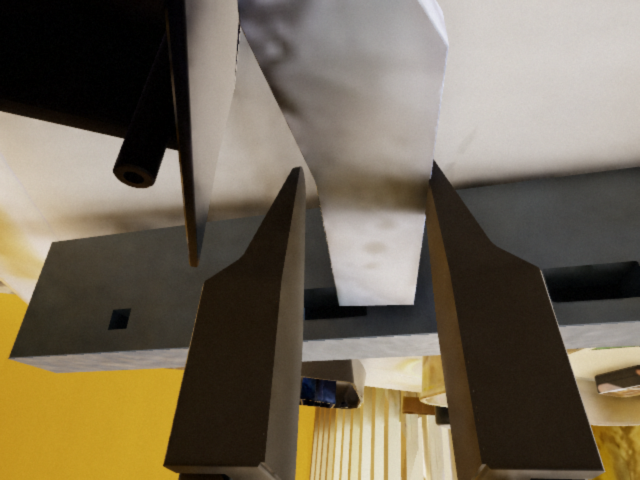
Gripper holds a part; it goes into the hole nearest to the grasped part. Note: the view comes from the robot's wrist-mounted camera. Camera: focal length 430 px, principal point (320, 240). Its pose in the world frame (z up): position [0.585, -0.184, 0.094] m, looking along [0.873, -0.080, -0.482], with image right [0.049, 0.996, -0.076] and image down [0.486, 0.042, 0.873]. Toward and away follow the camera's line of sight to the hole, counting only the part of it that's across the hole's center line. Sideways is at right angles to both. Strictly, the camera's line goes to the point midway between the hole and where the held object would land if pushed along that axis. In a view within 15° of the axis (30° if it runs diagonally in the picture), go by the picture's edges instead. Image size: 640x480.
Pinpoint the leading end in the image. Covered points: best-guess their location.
(375, 293)
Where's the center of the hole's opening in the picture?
(327, 302)
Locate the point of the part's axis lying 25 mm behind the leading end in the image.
(370, 252)
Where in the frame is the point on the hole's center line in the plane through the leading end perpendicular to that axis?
(326, 300)
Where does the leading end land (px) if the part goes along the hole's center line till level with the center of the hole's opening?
(376, 295)
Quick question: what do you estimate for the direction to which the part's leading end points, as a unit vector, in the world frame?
[0.99, 0.11, 0.05]
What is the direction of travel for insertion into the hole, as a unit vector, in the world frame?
[0.98, 0.20, 0.00]
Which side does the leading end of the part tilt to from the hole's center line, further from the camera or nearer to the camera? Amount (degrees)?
0.4° nearer
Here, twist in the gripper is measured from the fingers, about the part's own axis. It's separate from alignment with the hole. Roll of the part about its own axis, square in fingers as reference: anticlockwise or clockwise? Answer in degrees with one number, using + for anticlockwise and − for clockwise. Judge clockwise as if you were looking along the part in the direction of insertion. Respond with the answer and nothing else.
-1.4
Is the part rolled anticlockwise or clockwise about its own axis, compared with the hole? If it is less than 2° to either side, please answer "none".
none
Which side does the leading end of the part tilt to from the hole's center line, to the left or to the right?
left
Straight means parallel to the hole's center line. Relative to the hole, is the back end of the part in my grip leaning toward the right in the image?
Yes
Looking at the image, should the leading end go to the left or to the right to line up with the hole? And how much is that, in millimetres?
15 mm left
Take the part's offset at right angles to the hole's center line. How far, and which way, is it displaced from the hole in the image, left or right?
15 mm right
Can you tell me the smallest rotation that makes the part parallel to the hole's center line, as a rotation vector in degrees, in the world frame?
[-1, 3, 5]
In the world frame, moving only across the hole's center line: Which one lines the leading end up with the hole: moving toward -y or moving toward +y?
-y
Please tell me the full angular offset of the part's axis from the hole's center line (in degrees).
6.1
